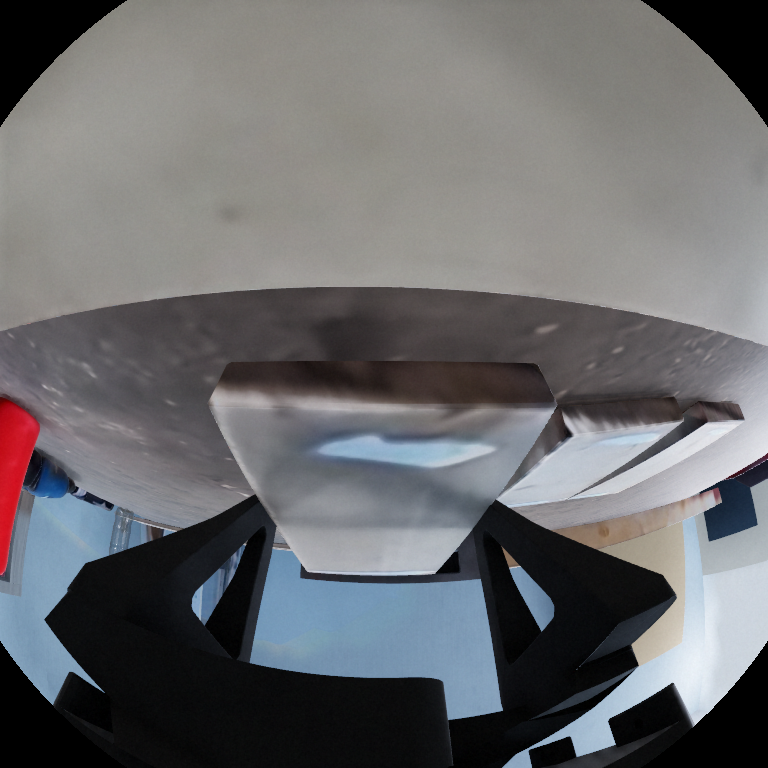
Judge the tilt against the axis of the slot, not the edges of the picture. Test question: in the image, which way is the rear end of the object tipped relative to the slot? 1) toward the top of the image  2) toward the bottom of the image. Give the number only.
1

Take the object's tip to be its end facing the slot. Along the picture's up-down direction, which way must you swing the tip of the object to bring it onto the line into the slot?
Upward

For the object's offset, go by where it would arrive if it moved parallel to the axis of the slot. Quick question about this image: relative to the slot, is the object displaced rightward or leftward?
It's displaced leftward.

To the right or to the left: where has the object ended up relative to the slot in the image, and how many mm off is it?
To the left, 14.6 mm

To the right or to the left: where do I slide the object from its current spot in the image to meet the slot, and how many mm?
To the right, 14.6 mm

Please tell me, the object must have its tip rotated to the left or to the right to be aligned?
To the right.
